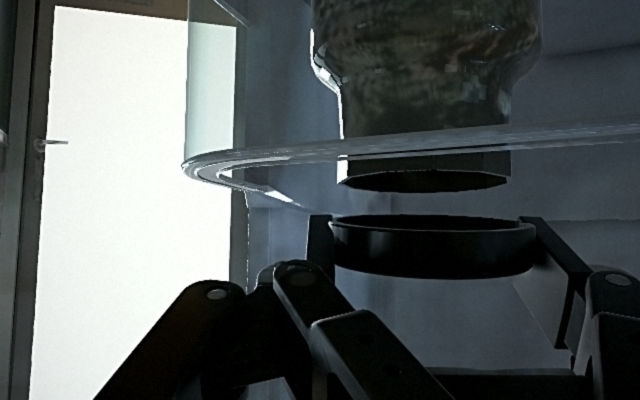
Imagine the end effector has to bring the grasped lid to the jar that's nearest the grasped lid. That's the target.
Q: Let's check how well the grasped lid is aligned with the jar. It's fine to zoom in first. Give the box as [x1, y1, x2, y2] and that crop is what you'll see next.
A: [300, 20, 610, 330]
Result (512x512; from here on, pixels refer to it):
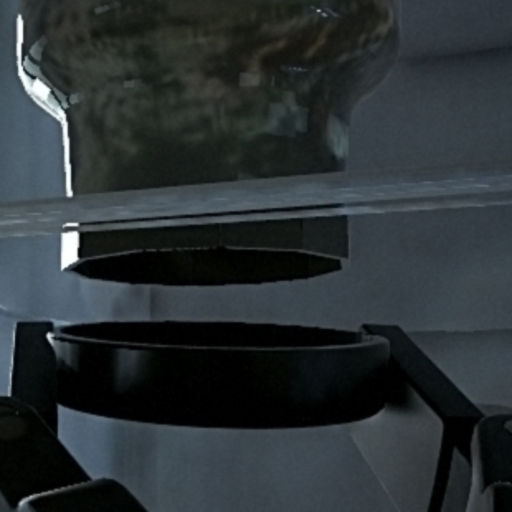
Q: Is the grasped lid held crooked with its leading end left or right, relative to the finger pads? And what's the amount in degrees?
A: 0 degrees
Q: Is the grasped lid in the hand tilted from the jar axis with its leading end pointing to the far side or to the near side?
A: near side
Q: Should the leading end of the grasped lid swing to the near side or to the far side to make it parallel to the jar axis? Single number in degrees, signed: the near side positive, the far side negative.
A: -8
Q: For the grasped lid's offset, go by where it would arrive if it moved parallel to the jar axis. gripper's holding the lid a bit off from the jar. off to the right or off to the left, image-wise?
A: to the right
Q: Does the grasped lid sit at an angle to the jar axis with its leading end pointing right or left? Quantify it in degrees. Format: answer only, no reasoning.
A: right, 1 degree
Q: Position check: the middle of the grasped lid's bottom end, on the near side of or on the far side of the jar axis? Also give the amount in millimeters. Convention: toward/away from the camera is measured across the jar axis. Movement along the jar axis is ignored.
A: Unclear from this view: probably between 9 mm to the near side and 1 mm to the far side. I'd look again from closer, or from another side.
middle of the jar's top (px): x=203, y=271
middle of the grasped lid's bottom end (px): x=210, y=332
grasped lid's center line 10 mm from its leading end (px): x=209, y=388
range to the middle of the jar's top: 17.0 cm
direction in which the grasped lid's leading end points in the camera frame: [0.01, -1.00, -0.05]
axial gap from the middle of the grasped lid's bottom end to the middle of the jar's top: 12 mm
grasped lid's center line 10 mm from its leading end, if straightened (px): x=210, y=389
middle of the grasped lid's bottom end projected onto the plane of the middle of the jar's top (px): x=210, y=266
